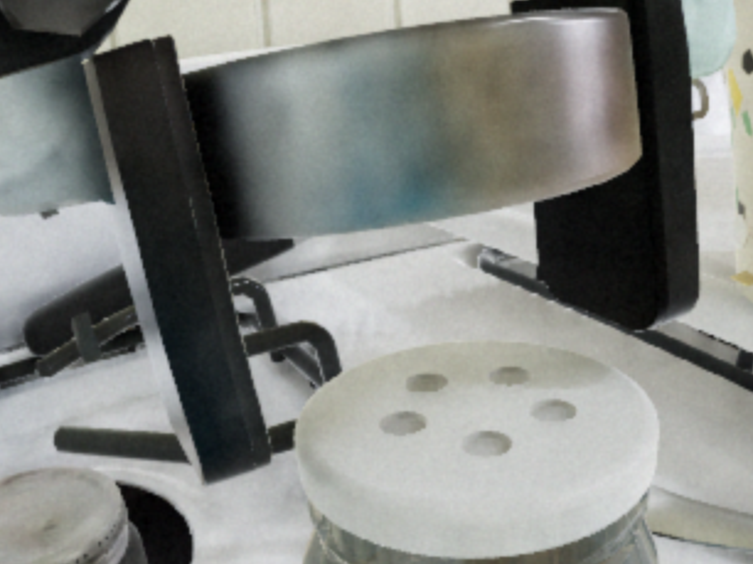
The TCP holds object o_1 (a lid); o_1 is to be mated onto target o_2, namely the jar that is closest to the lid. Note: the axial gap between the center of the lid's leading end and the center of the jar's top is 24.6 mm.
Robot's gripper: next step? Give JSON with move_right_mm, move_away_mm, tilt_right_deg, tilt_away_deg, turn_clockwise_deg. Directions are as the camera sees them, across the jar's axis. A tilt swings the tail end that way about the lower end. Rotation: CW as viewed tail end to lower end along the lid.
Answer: {"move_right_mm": 5.3, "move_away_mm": -0.3, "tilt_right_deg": 5, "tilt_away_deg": -1, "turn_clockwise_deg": 0}

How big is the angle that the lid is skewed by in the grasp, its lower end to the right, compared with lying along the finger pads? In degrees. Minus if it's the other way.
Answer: 0
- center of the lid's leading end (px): [412, 177]
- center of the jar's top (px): [475, 404]
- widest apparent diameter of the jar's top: 362 px
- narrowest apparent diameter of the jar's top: 169 px
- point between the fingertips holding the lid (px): [440, 380]
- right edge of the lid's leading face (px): [635, 150]
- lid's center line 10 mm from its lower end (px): [396, 75]
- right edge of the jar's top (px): [655, 397]
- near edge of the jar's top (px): [486, 508]
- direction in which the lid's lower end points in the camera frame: [0.15, 0.88, 0.46]
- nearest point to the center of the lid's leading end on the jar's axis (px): [467, 174]
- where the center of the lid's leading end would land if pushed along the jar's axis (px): [426, 405]
